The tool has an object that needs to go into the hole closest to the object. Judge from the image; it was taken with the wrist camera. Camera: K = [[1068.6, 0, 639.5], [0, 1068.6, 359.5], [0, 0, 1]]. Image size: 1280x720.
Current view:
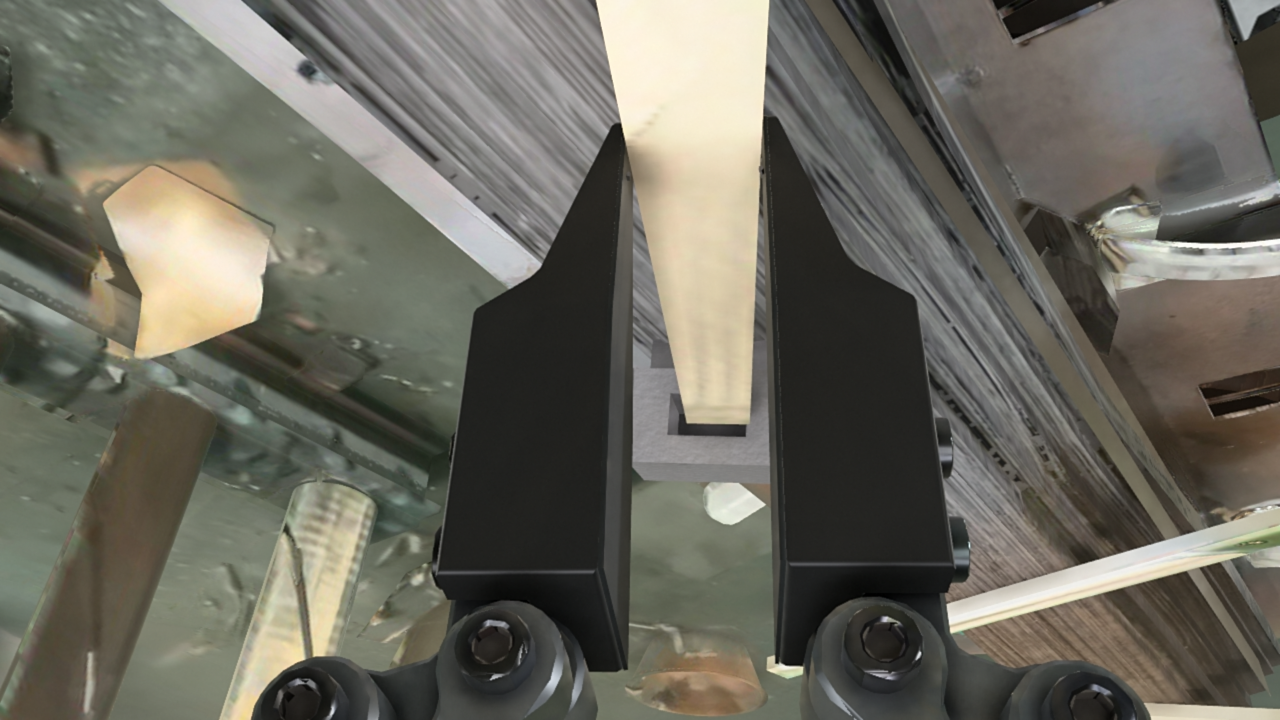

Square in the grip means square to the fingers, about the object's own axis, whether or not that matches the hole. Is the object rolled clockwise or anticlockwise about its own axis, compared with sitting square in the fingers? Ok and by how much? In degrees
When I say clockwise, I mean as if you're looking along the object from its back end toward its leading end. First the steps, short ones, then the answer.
Across its leading end, its midline runs from [687, 410] to [750, 411]
Square in the fingers, that would run from [687, 411] to [750, 410]
So it's rolled about 1° clockwise
Final answer: 1° clockwise

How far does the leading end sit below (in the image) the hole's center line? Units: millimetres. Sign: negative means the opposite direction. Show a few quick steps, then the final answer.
Leading end at [718, 411], hole at [707, 415]
Gap along the axis ≈ 2.9 mm
Pushed straight in, it lands at [719, 413]
Its miss has a component of 1.4 px toward the top of the picture
Scale that way ≈ 4.21 px/mm
Offset = 1.4 / 4.21 = 0.3 mm
Final answer: -0.3

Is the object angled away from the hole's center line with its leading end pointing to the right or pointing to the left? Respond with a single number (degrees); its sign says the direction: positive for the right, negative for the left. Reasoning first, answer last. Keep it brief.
Leading end at [718, 411]
50 mm back along its center line: [715, 351]
If it were straight, that would be at [708, 362]
The difference has a component of 6.9 px to the right
At about 5.38 px/mm, that's 6.9 / 5.38 = 1.3 mm
Its back end leans asin(1.3 / 50) = 1° that way, so its leading end points to the left
Final answer: -1

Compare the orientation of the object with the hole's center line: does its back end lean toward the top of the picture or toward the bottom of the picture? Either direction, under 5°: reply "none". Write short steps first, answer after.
Leading end at [718, 411]
50 mm back along its center line: [715, 351]
If it were straight, that would be at [708, 362]
The difference has a component of 11.6 px toward the top of the picture
At about 5.22 px/mm, that's 11.6 / 5.22 = 2.2 mm
Its back end leans asin(2.2 / 50) = 3° that way, so its leading end points toward the bottom of the picture
Final answer: none

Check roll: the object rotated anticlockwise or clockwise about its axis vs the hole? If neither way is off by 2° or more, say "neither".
neither

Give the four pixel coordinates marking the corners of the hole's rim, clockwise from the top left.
[668, 393], [748, 394], [747, 437], [667, 435]

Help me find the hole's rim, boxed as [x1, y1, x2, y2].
[667, 393, 748, 437]

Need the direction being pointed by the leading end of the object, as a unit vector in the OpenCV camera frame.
[0.08, 0.27, 0.96]

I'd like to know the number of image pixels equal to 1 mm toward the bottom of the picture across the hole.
4.2

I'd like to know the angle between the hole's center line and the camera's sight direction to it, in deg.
11

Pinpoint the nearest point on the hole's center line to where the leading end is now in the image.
[707, 412]

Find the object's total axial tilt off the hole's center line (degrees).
3

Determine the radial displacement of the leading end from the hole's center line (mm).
2.7
